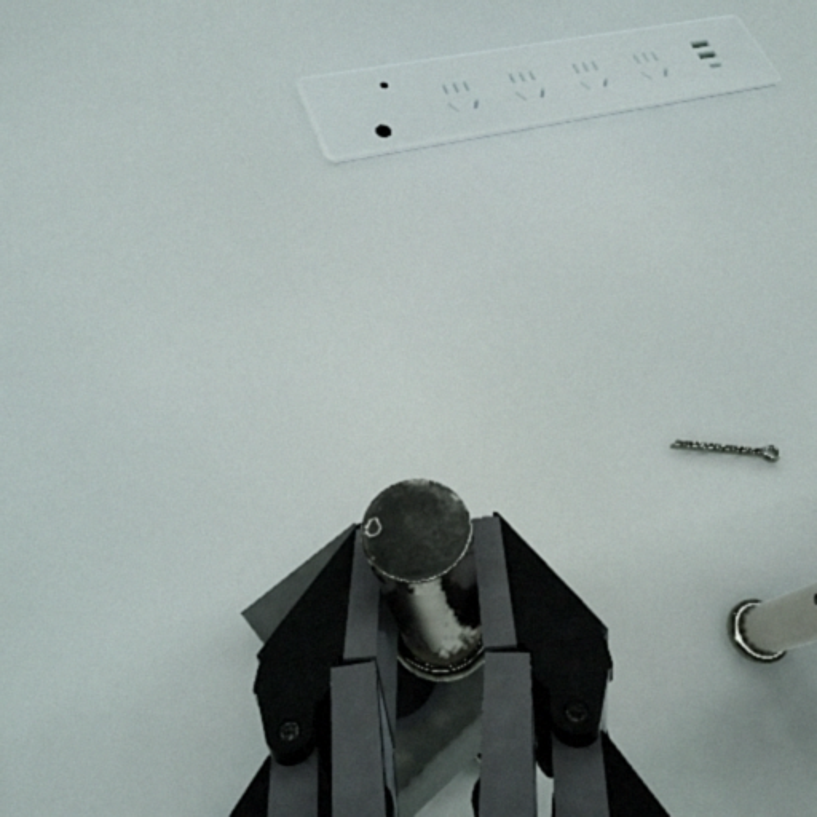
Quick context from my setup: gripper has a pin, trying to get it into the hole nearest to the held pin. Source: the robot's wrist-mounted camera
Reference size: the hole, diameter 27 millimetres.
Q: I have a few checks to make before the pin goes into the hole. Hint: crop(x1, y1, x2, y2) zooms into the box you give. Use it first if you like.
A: crop(320, 450, 680, 810)
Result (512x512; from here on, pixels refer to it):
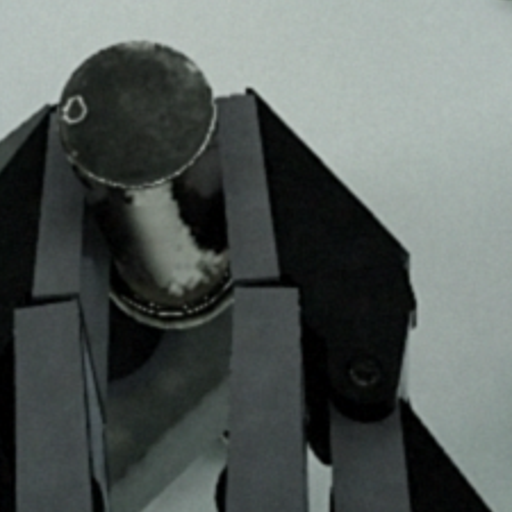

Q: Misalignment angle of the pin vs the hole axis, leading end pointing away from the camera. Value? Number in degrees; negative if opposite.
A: 4

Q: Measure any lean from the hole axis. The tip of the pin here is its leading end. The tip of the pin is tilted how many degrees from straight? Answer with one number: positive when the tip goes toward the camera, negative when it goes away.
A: -4°
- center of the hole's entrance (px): (98, 312)
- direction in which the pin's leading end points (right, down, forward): [0.11, 0.51, 0.85]
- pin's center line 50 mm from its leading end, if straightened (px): (142, 127)

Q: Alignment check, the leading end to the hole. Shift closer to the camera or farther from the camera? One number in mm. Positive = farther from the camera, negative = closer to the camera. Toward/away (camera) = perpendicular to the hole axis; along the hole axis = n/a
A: 6
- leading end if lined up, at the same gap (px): (72, 255)
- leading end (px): (173, 253)
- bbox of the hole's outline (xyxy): [31, 246, 166, 383]
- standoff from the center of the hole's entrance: 33 mm

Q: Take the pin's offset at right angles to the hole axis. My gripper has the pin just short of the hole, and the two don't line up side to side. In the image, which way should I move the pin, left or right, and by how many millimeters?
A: Left, 17 mm

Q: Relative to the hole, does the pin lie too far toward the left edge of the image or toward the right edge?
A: It lies too far toward the right edge.
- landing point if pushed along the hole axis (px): (188, 311)
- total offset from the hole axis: 18 mm
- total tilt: 4°
